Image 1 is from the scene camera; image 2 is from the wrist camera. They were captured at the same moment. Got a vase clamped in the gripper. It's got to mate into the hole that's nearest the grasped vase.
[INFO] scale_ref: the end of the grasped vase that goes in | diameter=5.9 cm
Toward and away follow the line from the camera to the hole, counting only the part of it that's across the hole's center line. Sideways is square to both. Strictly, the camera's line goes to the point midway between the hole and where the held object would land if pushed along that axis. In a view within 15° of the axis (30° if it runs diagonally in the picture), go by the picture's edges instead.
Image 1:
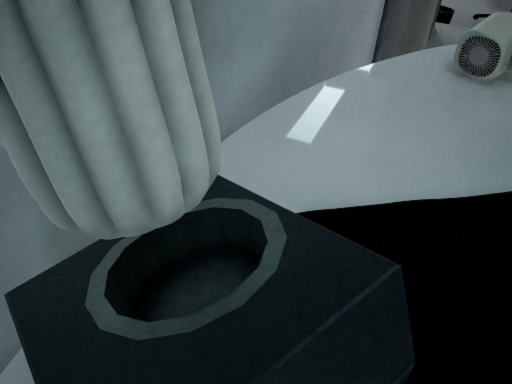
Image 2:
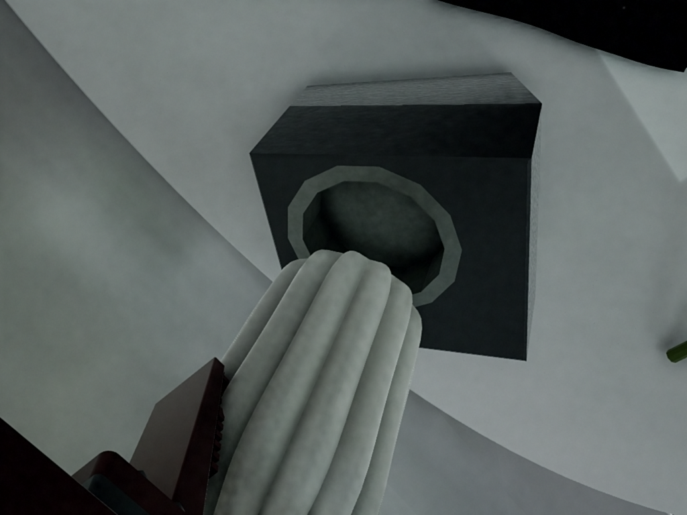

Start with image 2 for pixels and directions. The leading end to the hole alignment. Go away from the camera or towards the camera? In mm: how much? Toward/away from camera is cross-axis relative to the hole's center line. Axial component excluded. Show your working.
Image 2: leading end at (351, 300), hole at (370, 243)
Image 1: leading end at (141, 197), hole at (185, 256)
Let g be the gap along the axis, d the offset away from image 2's camera, and s the offset to the right in image 2
s ≈ 2.5 mm
In image 2 it looks 22.1 mm out along the axis: 0.66 g + 0.75 d - 0.01 s = 22.1
In image 1 it looks -5.0 mm across the axis (right is positive): -0.98 d - 0.21 s = -5.0
Solving: g = 28.3 mm, d = 4.6 mm
Final answer: Towards, 4.6 mm
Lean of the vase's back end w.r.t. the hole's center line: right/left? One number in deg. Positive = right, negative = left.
+1
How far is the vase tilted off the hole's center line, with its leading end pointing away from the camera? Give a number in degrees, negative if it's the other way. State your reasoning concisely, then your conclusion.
Leading end at (351, 300)
50 mm back along its center line: (308, 398)
If it were straight, that would be at (303, 405)
The difference has a component of 7.7 px towards the camera
At about 1.81 px/mm, that's 7.7 / 1.81 = 4.3 mm
Its back end leans asin(4.3 / 50) = 5° that way, so its leading end points away from the camera
Final answer: +5
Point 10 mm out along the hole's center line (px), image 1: (175, 234)
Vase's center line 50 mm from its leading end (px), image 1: (84, 37)
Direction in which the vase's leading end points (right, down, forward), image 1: [0.18, 0.85, 0.50]
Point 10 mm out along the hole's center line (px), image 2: (363, 259)
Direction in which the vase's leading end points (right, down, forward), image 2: [0.28, -0.56, 0.78]
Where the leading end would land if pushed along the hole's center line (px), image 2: (372, 254)
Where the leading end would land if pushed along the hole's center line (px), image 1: (173, 264)
